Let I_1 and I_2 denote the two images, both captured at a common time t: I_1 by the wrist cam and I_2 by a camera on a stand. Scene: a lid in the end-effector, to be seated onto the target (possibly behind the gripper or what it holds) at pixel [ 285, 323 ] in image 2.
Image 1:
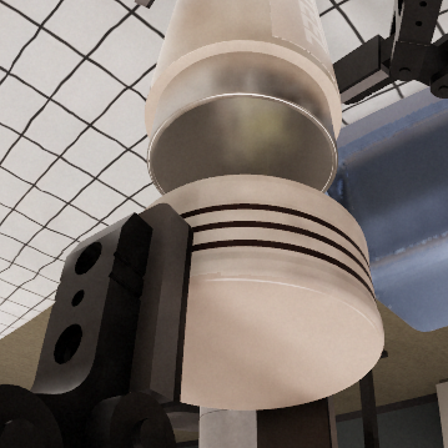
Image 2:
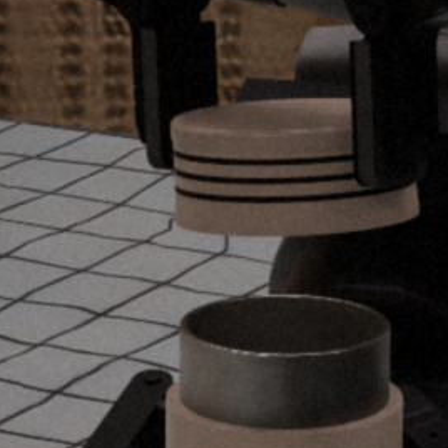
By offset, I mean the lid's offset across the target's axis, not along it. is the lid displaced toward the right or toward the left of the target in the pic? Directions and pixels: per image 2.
toward the right
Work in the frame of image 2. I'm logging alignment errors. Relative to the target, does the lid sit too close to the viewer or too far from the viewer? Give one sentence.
It sits too close to the viewer.
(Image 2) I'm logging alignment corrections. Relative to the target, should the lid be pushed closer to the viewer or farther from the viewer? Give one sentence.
It should be pushed farther from the viewer.
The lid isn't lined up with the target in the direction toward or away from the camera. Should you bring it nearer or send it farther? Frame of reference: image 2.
Farther
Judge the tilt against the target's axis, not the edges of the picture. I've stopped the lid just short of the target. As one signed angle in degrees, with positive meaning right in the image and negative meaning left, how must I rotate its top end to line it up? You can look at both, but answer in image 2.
3°
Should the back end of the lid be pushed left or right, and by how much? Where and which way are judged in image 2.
Right, 3°
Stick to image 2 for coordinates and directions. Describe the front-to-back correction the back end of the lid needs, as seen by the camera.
Leaning toward the camera
